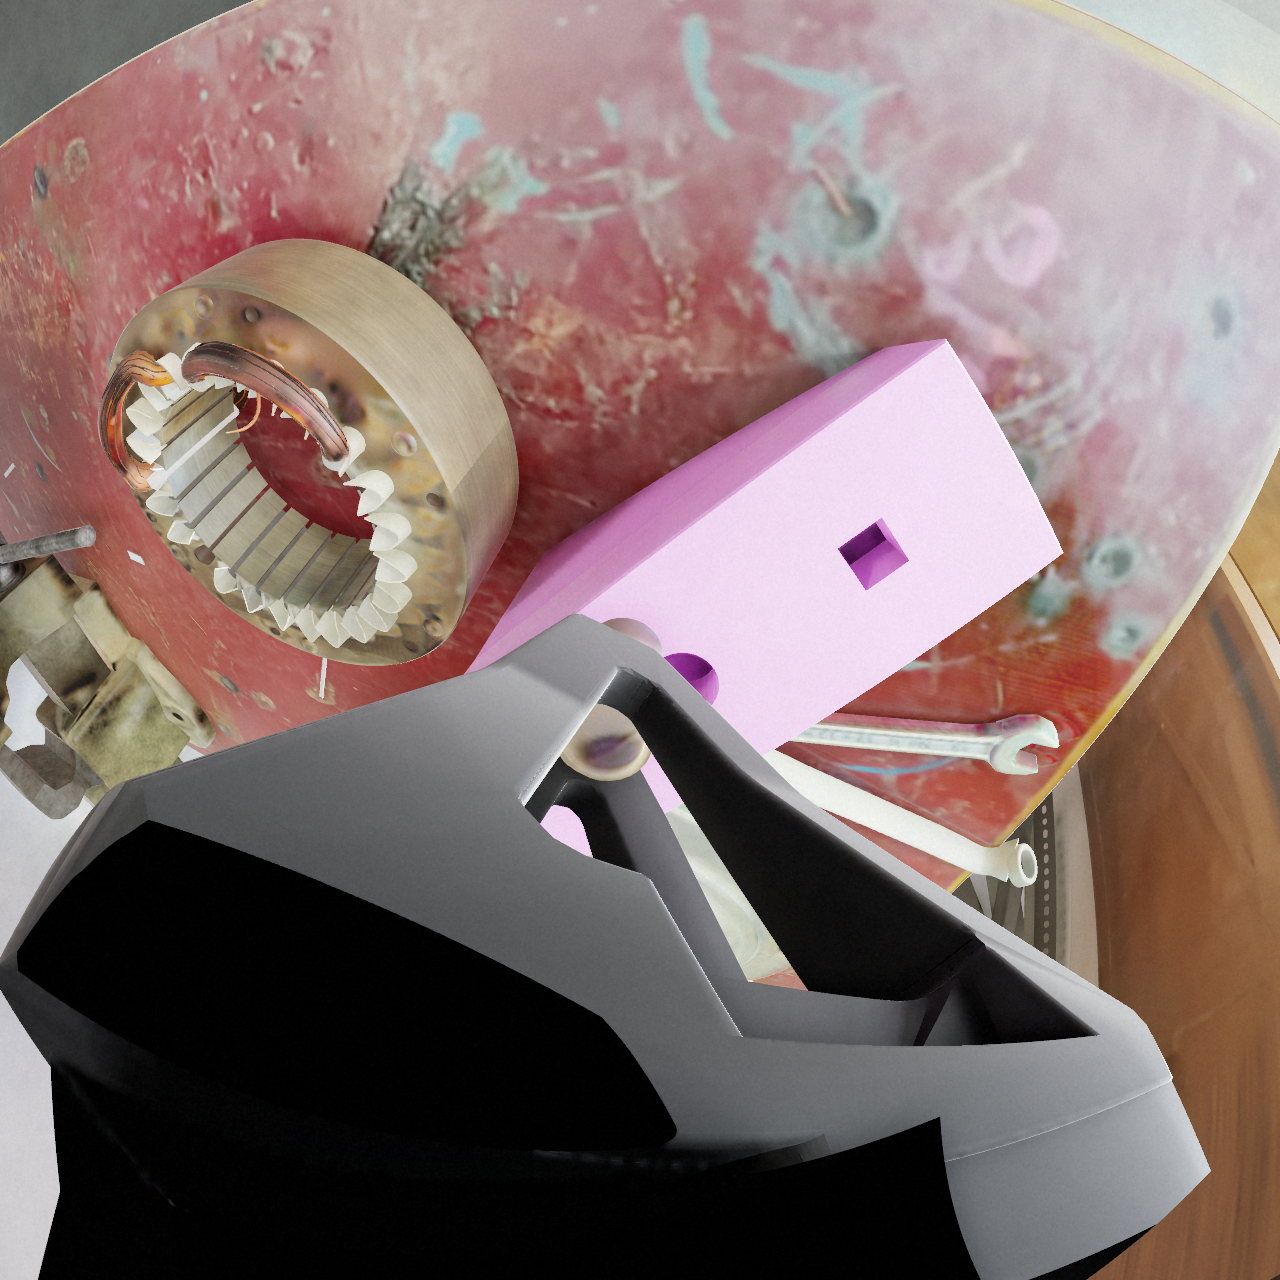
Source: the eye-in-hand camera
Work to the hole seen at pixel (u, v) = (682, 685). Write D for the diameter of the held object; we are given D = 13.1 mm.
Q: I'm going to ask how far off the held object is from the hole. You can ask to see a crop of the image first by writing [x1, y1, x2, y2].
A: [440, 460, 790, 810]
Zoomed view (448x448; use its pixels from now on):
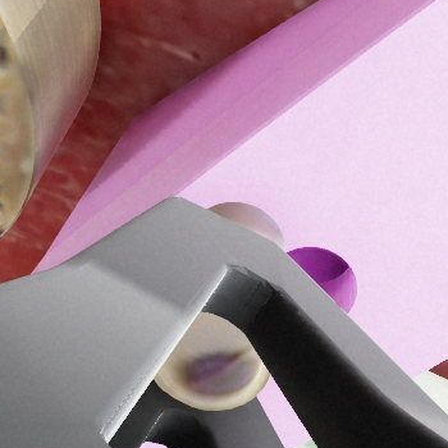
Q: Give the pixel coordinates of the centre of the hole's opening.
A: (310, 289)
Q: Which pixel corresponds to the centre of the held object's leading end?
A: (235, 247)
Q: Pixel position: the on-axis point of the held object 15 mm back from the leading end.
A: (221, 302)
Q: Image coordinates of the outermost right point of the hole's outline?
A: (356, 296)
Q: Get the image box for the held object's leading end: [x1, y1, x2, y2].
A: [185, 201, 285, 291]
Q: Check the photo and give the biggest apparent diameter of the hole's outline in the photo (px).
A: 93
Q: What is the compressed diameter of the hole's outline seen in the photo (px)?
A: 82
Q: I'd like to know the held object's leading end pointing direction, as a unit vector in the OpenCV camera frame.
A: [0.08, -0.40, 0.91]
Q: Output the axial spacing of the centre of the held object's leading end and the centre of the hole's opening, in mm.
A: 16.0
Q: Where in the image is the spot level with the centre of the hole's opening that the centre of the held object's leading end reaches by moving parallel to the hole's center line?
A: (248, 203)
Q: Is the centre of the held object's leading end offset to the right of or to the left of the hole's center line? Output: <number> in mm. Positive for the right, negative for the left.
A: -11.6
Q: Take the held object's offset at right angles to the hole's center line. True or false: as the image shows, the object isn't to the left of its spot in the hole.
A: False
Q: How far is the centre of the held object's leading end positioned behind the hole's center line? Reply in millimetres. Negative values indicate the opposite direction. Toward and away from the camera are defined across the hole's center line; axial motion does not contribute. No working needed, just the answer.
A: -12.4
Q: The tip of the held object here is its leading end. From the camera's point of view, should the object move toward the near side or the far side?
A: Toward the far side.
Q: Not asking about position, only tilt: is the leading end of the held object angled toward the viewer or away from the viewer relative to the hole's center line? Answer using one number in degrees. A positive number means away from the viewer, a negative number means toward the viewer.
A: 0
